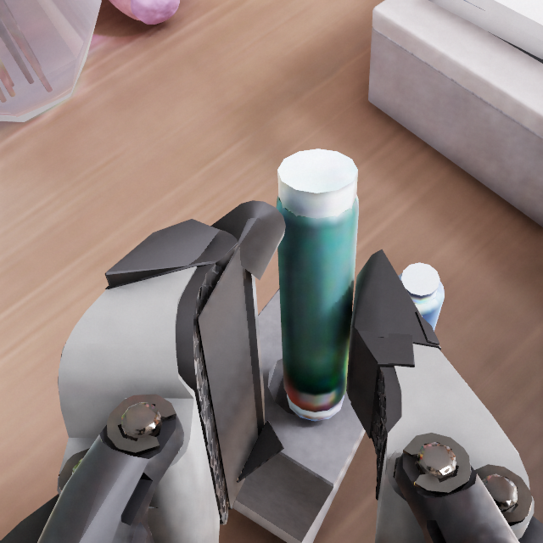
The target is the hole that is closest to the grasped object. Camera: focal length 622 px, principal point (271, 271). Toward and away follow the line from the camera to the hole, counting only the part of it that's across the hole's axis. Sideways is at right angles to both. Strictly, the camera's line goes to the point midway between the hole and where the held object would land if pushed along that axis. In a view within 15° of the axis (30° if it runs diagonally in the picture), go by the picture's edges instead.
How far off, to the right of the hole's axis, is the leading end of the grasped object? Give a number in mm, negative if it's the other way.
3.6

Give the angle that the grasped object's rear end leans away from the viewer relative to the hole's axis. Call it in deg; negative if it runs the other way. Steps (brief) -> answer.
If it were straight, the grasped object would be seen about 34° from end-on
It's seen about 36° from end-on
Its rear end leans 36 - 34 = 2° away from the viewer, so its leading end points toward the viewer
So: 2

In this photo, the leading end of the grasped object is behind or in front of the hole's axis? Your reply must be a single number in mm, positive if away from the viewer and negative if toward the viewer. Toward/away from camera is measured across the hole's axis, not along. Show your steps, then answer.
Leading end at (315, 396), hole at (304, 384)
Gap along the axis ≈ 3.2 mm
Pushed straight in, it lands at (312, 403)
Its miss has a component of 14.0 px toward the viewer
Scale that way ≈ 3.27 px/mm
Offset = 14.0 / 3.27 = 4.3 mm
So: -4.3

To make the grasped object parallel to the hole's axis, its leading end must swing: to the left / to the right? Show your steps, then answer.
Leading end at (315, 396)
50 mm back along its center line: (316, 243)
If it were straight, that would be at (371, 263)
The difference has a component of 58.4 px to the left
At about 5.14 px/mm, that's 58.4 / 5.14 = 11.4 mm
Its rear end leans asin(11.4 / 50) = 13° that way, so its leading end points to the right
So: Left

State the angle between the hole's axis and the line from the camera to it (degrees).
34°

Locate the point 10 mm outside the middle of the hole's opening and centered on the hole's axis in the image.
(313, 363)

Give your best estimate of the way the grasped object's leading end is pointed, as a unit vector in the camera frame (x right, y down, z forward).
[0.04, 0.74, 0.67]
